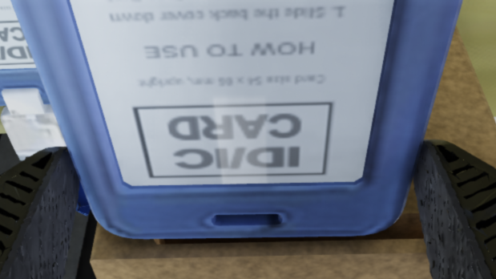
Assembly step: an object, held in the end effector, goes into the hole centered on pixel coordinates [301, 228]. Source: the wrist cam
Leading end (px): (247, 230)
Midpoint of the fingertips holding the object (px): (244, 126)
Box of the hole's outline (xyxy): [153, 212, 454, 244]
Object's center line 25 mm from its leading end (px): (244, 160)
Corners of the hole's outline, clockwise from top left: (155, 219), (447, 212), (454, 237), (153, 244)
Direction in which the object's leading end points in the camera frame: [0.05, 0.64, 0.77]
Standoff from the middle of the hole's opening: 3 mm
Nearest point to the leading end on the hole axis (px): (302, 220)
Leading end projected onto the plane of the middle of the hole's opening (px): (248, 238)
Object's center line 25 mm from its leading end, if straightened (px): (244, 158)
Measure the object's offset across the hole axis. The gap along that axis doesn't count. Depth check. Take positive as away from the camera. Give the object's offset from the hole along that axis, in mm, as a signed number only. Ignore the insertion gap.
-3
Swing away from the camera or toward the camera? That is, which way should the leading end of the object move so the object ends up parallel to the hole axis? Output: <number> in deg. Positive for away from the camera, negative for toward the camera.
-2
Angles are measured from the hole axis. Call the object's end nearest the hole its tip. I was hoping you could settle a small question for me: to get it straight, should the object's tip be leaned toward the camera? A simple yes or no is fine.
Yes
